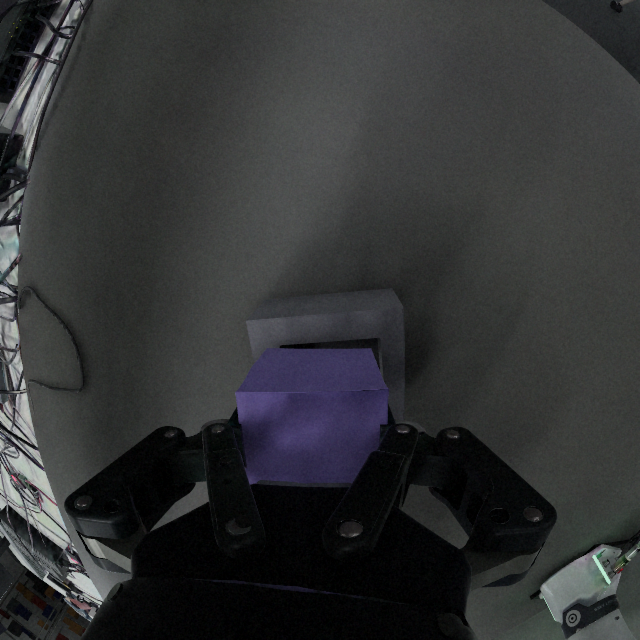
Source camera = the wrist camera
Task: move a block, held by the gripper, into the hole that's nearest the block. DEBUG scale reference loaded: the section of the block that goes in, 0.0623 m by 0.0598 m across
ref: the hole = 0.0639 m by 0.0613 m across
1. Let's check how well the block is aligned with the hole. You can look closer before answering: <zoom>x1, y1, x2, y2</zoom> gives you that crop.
<zoom>220, 250, 450, 480</zoom>
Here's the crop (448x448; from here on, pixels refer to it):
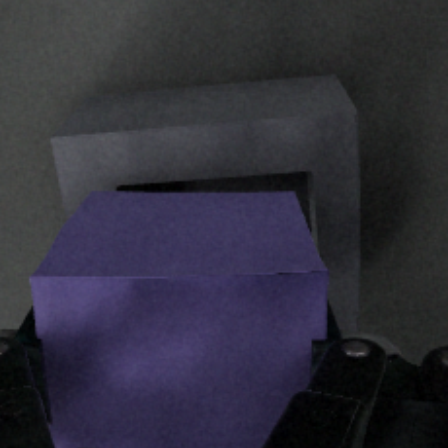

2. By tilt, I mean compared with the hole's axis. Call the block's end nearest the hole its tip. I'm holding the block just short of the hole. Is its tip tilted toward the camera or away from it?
Away from the camera.

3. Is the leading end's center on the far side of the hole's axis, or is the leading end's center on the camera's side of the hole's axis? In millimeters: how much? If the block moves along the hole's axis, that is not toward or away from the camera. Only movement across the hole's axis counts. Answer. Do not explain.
Camera's side, 2 mm

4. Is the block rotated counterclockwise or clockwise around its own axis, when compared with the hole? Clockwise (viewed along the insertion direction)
Clockwise

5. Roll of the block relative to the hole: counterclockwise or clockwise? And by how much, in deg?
Clockwise, 5.3°

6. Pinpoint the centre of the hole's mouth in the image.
[222, 262]

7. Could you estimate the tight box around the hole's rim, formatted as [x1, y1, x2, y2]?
[114, 170, 322, 341]

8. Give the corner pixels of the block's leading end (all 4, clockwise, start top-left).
[90, 190], [298, 190], [291, 366], [101, 363]

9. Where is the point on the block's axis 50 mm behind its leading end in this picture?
[183, 369]

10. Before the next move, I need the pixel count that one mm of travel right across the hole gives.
3.0

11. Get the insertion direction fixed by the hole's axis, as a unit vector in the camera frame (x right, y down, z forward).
[0.08, -0.32, 0.94]

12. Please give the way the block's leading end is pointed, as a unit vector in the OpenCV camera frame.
[0.05, -0.17, 0.98]

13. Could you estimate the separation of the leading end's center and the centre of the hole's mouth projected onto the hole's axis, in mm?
18 mm

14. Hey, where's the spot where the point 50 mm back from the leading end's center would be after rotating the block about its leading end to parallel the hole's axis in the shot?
[177, 395]

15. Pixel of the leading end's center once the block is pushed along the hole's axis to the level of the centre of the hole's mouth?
[199, 255]
